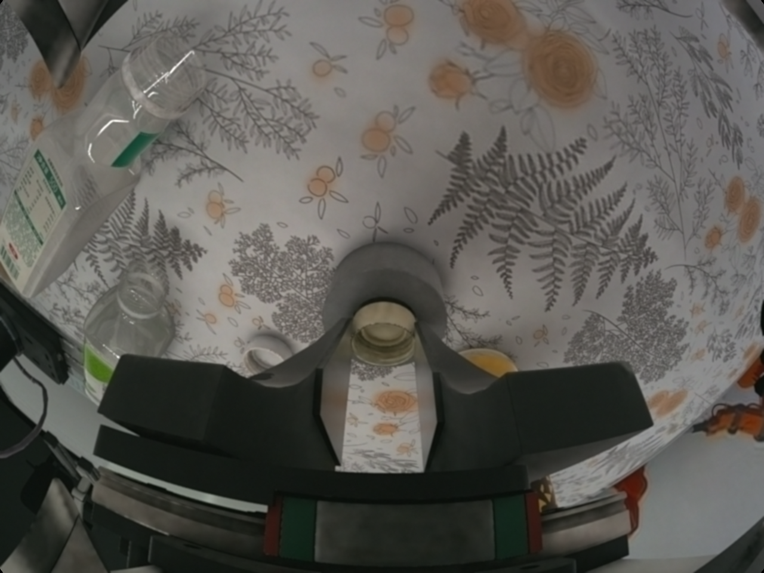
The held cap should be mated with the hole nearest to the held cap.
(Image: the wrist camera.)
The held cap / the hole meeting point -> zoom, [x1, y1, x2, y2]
[320, 250, 460, 390]
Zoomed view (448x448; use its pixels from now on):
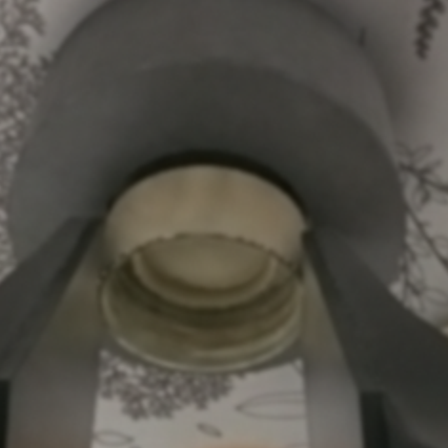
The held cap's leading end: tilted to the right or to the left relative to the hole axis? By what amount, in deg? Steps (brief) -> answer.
Leading end at (205, 239)
10 mm back along its center line: (204, 290)
If it were straight, that would be at (203, 283)
The difference has a component of 0.8 px to the right
At about 7.02 px/mm, that's 0.8 / 7.02 = 0.1 mm
Its rear end leans asin(0.1 / 10) = 1° that way, so its leading end points to the left
Final answer: 1 deg left
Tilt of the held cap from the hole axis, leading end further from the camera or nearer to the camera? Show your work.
If it were straight, the held cap would be seen about 39° from end-on
It's seen about 47° from end-on
Its rear end leans 47 - 39 = 8° further from the camera, so its leading end points nearer to the camera
Final answer: nearer
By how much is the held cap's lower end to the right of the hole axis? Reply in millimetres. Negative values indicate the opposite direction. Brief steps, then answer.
Leading end at (205, 239), hole at (205, 237)
Gap along the axis ≈ 4.2 mm
Pushed straight in, it lands at (206, 222)
Its miss has a component of 0.2 px to the right
Scale that way ≈ 6.51 px/mm
Offset = 0.2 / 6.51 = 0.0 mm
Final answer: 0.0
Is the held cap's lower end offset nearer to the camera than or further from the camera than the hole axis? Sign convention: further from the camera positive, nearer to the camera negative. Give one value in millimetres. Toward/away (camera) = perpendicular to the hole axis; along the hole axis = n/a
-3.0
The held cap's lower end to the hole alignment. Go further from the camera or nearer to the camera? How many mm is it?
3.0 mm further
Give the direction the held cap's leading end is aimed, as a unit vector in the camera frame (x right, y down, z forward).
[0.03, -0.64, 0.76]
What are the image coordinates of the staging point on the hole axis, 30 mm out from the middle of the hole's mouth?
(198, 378)
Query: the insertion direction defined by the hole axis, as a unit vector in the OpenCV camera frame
[0.04, -0.53, 0.85]
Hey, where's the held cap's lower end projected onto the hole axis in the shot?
(204, 254)
